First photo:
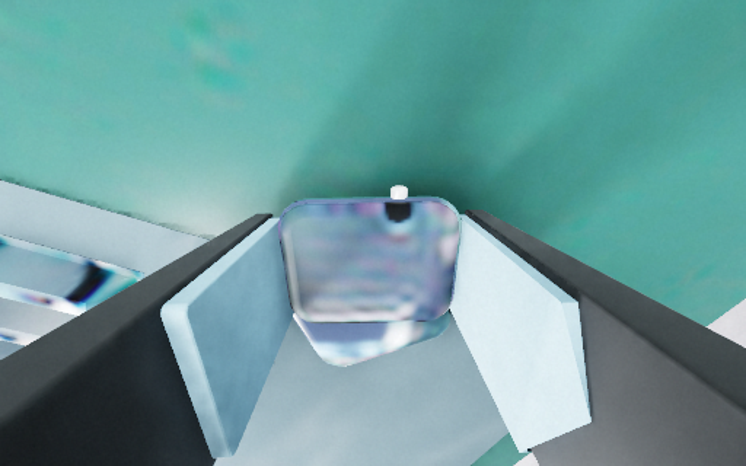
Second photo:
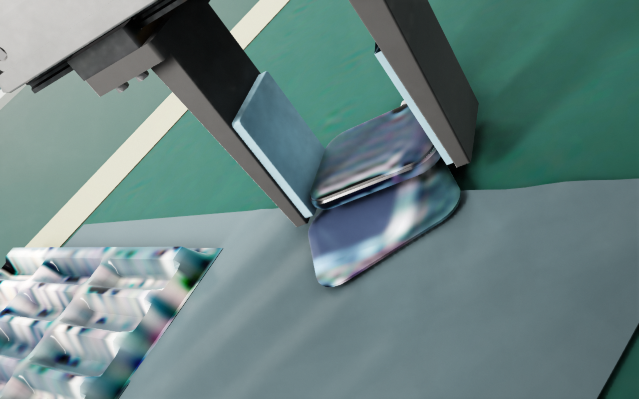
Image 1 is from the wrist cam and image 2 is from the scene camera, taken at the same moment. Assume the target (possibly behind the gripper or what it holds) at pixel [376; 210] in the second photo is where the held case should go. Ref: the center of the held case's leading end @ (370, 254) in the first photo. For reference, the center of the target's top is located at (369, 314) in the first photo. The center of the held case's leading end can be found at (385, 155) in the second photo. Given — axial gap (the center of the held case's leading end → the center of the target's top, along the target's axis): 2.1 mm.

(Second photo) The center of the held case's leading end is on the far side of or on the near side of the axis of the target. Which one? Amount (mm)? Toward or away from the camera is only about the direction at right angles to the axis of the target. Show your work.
The second photo: leading end at (385, 155), target at (376, 210)
The first photo: leading end at (370, 254), target at (369, 314)
Let g be the gap along the axis, d the offset away from the second photo's camera, and s the offset to the right in the second photo
s ≈ 11.7 mm
In the second photo it looks 11.5 mm out along the axis: 0.85 g + 0.53 d - 0.02 s = 11.5
In the first photo it looks -15.4 mm out along the axis: 0.65 g - 0.65 d - 0.39 s = -15.4
Solving: g = 2.1 mm, d = 18.8 mm
Final answer: 18.8 mm to the far side
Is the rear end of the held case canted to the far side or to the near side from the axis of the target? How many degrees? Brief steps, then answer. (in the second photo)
If it were straight, the held case would be seen about 61° from end-on
It's seen about 63° from end-on
Its rear end leans 63 - 61 = 2° to the far side, so its leading end points to the near side
Final answer: 2° to the far side
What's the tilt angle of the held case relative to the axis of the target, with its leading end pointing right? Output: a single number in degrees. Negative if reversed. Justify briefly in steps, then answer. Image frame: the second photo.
Leading end at (385, 155)
10 mm back along its center line: (367, 131)
If it were straight, that would be at (367, 132)
The difference has a component of 0.4 px right
At about 3.38 px/mm, that's 0.4 / 3.38 = 0.1 mm
Its rear end leans asin(0.1 / 10) = 1° that way, so its leading end points left
Final answer: -1
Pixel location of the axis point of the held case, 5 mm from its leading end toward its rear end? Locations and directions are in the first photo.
(370, 263)
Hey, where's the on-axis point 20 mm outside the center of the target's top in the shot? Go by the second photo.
(338, 161)
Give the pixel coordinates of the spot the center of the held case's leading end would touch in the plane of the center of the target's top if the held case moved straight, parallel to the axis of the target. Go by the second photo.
(389, 160)
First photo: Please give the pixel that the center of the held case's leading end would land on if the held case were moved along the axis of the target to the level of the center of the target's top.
(370, 251)
